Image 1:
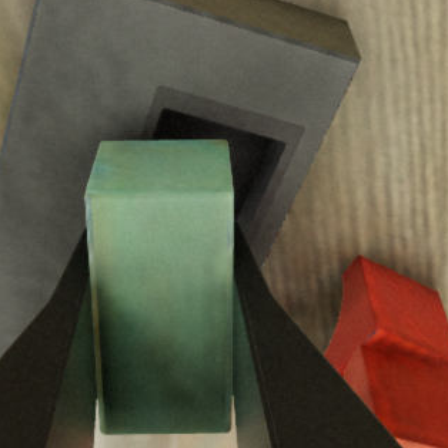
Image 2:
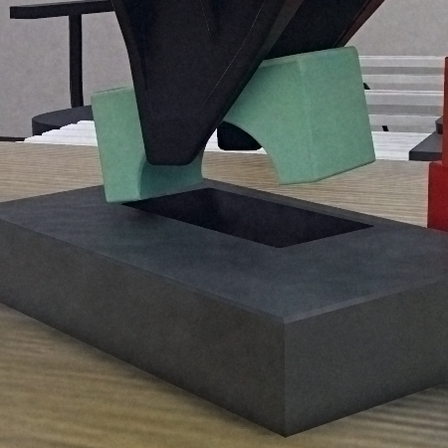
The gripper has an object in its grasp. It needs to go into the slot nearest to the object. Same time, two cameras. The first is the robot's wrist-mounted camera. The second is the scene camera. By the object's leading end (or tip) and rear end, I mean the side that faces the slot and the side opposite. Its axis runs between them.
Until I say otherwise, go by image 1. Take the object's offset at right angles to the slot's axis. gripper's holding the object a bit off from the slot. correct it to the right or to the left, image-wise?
to the right
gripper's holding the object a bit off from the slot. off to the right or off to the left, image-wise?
to the left
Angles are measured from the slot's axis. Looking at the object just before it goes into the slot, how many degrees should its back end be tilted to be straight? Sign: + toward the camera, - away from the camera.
-11°
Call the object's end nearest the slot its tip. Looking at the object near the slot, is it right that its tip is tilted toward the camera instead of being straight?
No
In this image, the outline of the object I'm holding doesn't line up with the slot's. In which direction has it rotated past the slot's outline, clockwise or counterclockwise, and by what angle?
Counterclockwise, 18°.
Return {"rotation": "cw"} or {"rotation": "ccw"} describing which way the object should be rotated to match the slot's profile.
{"rotation": "cw"}
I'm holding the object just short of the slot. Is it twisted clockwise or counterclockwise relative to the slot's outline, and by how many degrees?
Counterclockwise, 18 degrees.
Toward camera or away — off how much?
2.5 mm away from the camera.
